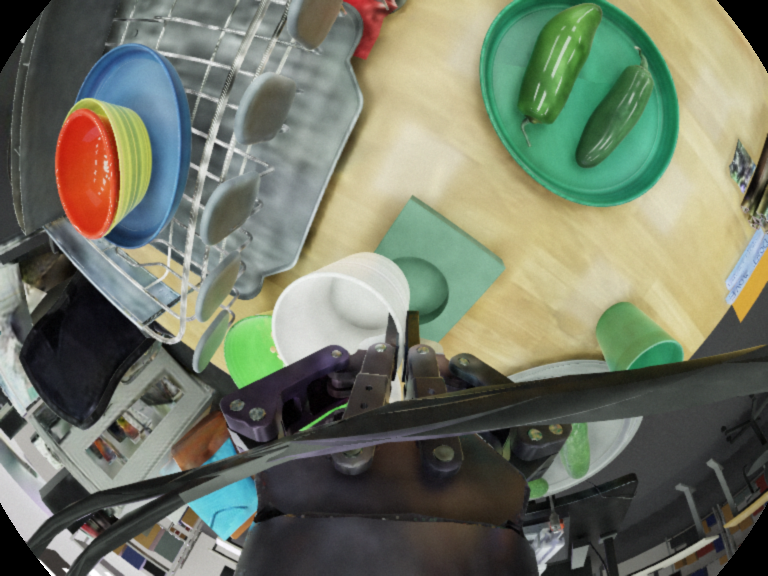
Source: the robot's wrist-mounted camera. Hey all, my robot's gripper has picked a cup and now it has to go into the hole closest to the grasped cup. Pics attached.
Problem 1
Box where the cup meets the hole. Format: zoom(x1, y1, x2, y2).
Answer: zoom(220, 130, 460, 370)
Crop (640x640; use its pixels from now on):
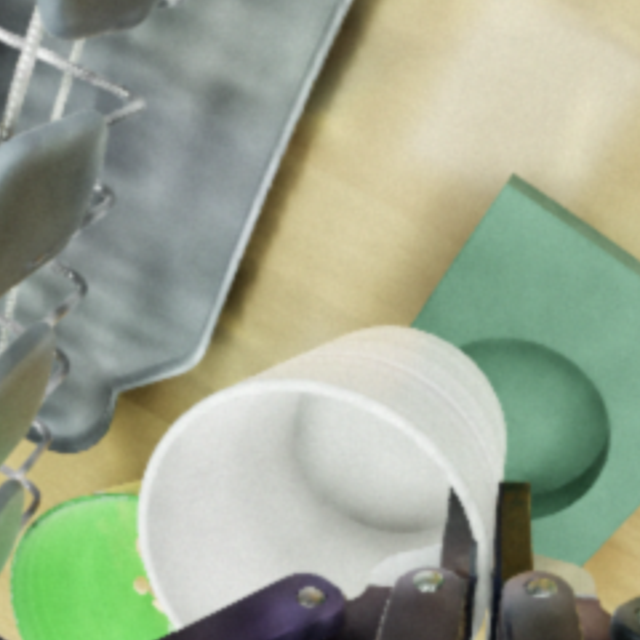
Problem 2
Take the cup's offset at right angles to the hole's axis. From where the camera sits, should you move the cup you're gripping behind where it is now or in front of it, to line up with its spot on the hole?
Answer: Behind
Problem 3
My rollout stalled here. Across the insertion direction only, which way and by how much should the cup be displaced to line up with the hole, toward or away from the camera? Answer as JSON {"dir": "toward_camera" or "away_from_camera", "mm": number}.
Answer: {"dir": "away_from_camera", "mm": 5.4}
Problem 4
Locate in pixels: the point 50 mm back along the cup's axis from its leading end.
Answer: [348, 500]
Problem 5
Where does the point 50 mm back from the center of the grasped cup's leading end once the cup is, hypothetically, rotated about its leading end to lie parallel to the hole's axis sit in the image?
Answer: [344, 531]
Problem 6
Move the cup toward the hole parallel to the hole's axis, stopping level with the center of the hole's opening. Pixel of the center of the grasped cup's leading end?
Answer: [421, 385]
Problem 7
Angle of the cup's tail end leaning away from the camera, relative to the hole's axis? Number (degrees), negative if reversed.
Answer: -10
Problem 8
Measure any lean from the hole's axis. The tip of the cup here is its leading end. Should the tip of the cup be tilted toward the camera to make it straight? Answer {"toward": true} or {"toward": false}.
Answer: {"toward": true}
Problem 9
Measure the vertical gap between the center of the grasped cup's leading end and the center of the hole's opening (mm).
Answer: 35.9 mm
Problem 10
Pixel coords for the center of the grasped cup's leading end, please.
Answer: [394, 435]
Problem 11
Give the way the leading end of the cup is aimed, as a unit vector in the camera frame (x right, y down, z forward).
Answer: [0.16, -0.28, 0.94]
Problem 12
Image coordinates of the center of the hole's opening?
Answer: [507, 434]
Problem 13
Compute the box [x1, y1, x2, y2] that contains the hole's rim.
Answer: [407, 338, 609, 520]
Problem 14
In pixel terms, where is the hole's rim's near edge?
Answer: [544, 345]
